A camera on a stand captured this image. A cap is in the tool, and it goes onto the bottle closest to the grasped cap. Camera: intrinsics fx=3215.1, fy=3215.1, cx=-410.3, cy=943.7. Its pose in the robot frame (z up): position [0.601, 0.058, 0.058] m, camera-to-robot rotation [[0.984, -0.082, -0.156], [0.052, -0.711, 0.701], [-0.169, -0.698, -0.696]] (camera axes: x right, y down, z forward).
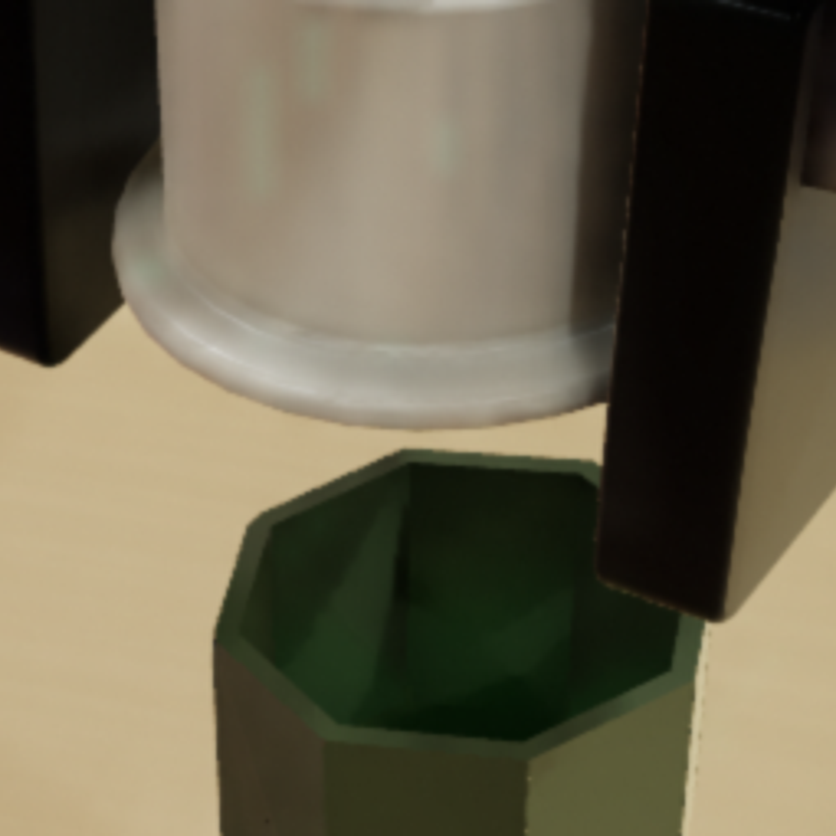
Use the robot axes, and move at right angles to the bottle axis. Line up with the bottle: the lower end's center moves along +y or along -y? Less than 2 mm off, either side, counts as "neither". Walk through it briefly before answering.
Move right ≈ 1.6 mm, along [0.99, -0.15, 0.00]
Move farther from the camera ≈ -3.9 mm, along [0.15, 0.99, 0.00]
y: 1.6 × -0.15 + -3.9 × 0.99 = -4.1 mm
Answer: -y

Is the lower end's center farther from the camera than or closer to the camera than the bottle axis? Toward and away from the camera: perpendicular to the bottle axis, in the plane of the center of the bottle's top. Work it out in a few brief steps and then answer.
Lower end at [445, 235], bottle at [466, 594]
Gap along the axis ≈ 22.2 mm
Pushed straight on, it lands at [439, 552]
Its miss has a component of 41.7 px farther from the camera
Scale that way ≈ 10.78 px/mm
Offset = 41.7 / 10.78 = 3.9 mm
Answer: farther

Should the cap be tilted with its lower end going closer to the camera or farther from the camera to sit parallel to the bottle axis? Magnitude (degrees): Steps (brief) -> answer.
If it were straight, the cap would be seen about 56° from end-on
It's seen about 56° from end-on
Its top leans 56 - 56 = 0°
Answer: 0°

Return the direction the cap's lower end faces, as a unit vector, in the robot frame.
[0.00, 0.01, -1.00]

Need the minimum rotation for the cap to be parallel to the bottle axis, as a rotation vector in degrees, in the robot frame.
[-1, 0, 0]
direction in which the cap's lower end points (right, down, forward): [0.17, 0.69, 0.70]
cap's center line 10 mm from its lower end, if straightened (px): [448, 73]
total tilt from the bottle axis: 1°
